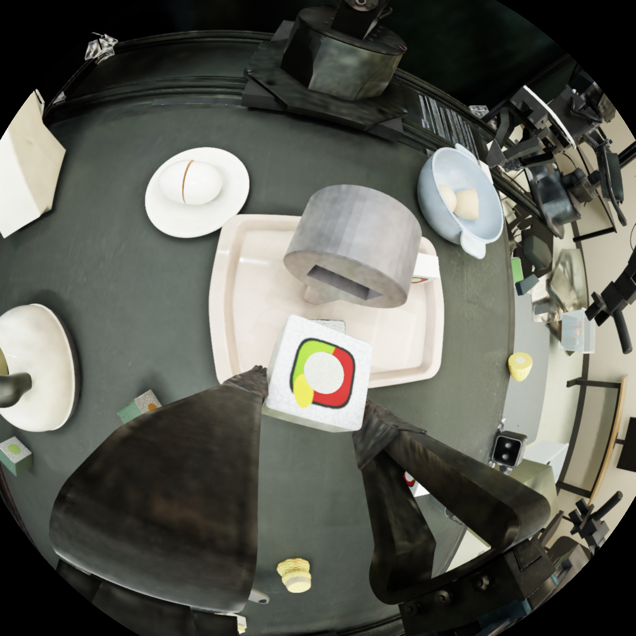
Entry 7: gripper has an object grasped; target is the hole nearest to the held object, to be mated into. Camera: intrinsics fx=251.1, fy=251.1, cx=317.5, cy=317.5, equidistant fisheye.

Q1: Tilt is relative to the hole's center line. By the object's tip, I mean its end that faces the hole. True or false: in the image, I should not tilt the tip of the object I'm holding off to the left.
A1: True
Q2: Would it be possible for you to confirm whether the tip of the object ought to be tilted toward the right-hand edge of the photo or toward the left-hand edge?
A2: It ought to be tilted toward the right-hand edge.
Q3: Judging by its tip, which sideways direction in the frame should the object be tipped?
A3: Right
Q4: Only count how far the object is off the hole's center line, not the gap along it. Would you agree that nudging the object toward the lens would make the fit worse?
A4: Yes
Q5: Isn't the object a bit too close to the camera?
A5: Yes
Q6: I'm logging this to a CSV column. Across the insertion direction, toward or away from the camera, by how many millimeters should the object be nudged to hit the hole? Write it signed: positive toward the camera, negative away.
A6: -19.7
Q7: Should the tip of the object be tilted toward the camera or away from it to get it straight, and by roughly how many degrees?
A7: Toward the camera, 23°
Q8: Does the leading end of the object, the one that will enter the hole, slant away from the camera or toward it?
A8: away
